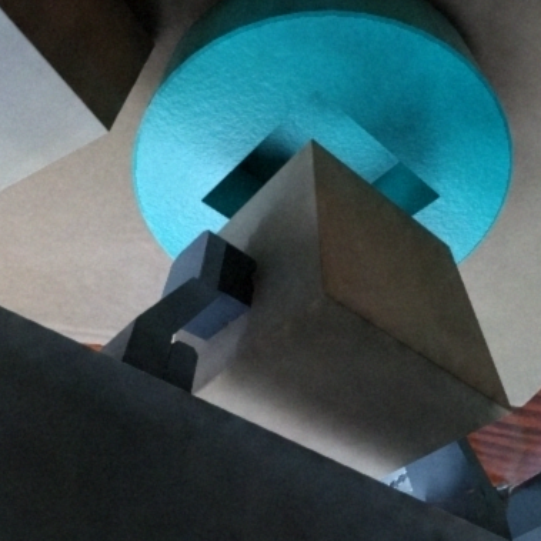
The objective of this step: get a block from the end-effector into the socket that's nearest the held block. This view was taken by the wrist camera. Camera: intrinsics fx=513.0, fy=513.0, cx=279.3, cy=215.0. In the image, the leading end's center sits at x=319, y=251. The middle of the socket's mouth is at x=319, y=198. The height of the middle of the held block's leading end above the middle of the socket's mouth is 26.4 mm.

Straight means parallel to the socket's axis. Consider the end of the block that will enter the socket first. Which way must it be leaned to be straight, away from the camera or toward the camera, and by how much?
Toward the camera, 4°
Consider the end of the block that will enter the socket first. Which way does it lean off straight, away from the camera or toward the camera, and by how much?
Away from the camera, 4°
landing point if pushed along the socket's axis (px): x=316, y=199
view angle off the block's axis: 41°
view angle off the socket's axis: 39°
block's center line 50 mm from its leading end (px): x=331, y=385
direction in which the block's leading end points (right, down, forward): [0.00, -0.60, 0.80]
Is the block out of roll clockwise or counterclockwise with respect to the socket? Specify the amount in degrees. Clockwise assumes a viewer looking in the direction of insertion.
counterclockwise, 1°
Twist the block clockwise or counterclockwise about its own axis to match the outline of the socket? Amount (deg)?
clockwise, 1°
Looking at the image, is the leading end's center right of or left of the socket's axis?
left
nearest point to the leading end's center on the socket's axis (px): x=321, y=250
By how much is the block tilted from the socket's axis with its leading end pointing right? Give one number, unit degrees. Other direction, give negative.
-2
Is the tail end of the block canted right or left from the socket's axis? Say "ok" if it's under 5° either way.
ok
